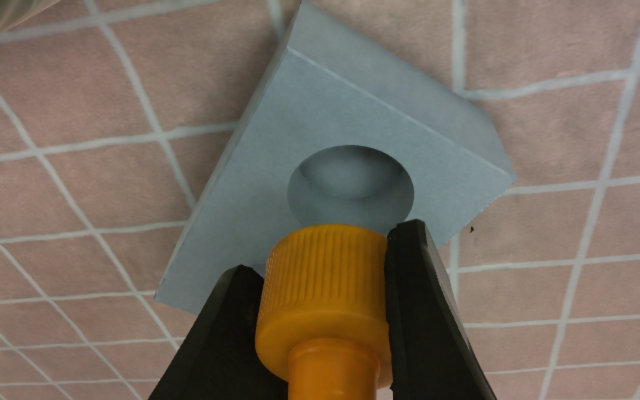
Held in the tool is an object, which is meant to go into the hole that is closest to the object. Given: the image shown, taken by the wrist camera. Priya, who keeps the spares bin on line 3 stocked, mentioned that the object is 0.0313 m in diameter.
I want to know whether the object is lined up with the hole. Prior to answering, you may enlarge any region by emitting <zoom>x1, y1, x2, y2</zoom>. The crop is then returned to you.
<zoom>150, 20, 530, 400</zoom>
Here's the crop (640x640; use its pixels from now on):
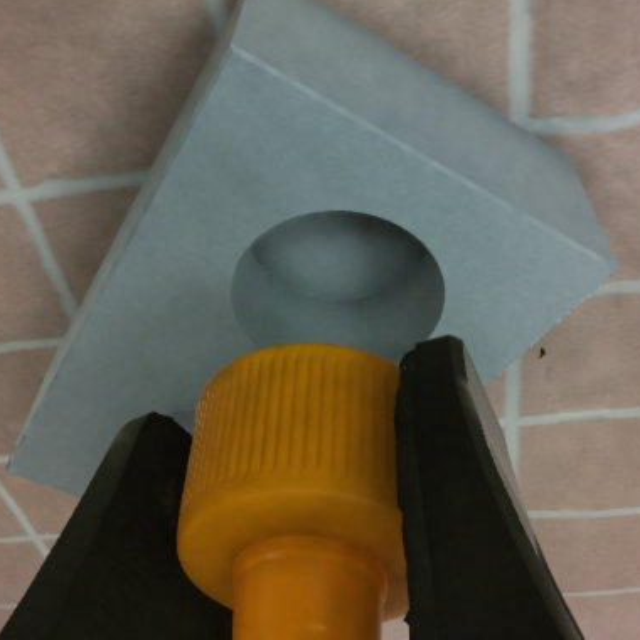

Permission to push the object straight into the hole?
Not yet. Shift the object 2 mm right. Then slide it straight in.

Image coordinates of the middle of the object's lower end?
[317, 426]

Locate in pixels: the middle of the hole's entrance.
[336, 300]

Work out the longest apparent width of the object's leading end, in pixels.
246 px

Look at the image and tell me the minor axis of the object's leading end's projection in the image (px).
155 px

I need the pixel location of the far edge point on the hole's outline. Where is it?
[333, 375]

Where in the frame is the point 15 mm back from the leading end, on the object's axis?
[310, 531]

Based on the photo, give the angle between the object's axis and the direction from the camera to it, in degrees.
51 degrees

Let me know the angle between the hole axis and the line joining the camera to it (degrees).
40 degrees

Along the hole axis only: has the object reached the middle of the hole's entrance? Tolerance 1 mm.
No

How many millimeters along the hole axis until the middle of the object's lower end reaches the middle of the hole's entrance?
25 mm

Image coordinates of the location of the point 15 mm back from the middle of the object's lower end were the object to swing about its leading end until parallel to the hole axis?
[312, 529]

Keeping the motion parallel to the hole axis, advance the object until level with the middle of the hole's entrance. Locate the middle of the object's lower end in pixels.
[322, 301]
